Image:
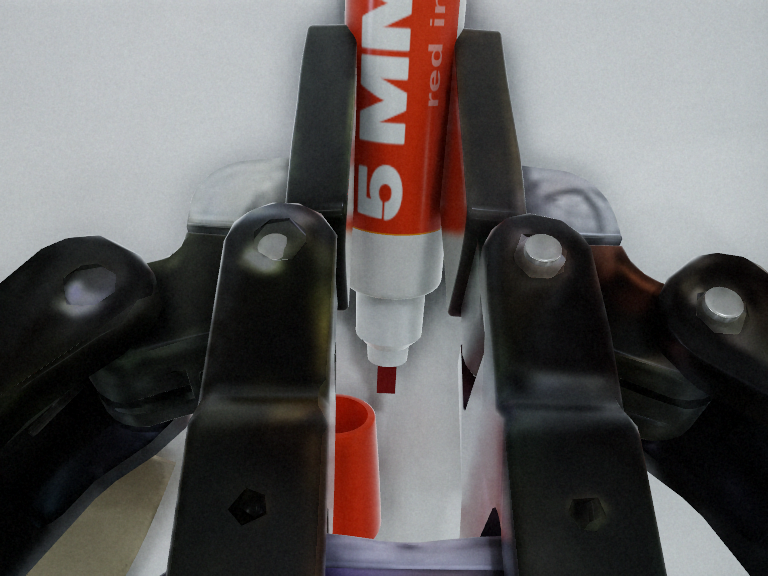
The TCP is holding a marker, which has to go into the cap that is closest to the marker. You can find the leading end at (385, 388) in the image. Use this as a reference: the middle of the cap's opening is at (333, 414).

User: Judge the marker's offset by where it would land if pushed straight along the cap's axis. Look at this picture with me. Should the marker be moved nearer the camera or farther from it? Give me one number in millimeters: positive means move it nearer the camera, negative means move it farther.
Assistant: +1.7 mm
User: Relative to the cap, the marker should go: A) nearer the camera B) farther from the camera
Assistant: A
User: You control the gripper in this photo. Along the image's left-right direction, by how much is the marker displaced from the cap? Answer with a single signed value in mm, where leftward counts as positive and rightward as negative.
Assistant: -9.0 mm
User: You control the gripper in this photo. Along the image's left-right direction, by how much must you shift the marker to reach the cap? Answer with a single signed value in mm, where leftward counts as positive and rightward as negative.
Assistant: +9.0 mm
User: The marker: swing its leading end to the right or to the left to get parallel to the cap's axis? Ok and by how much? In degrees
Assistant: 0°
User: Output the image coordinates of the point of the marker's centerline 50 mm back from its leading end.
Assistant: (400, 97)
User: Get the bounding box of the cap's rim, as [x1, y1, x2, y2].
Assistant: [298, 396, 367, 433]
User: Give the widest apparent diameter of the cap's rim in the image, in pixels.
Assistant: 69 px
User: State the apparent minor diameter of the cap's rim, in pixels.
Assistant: 37 px
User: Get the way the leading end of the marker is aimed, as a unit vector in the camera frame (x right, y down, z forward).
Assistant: [-0.04, 0.92, 0.39]
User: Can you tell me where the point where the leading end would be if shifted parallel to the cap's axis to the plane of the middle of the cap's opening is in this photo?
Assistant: (384, 410)
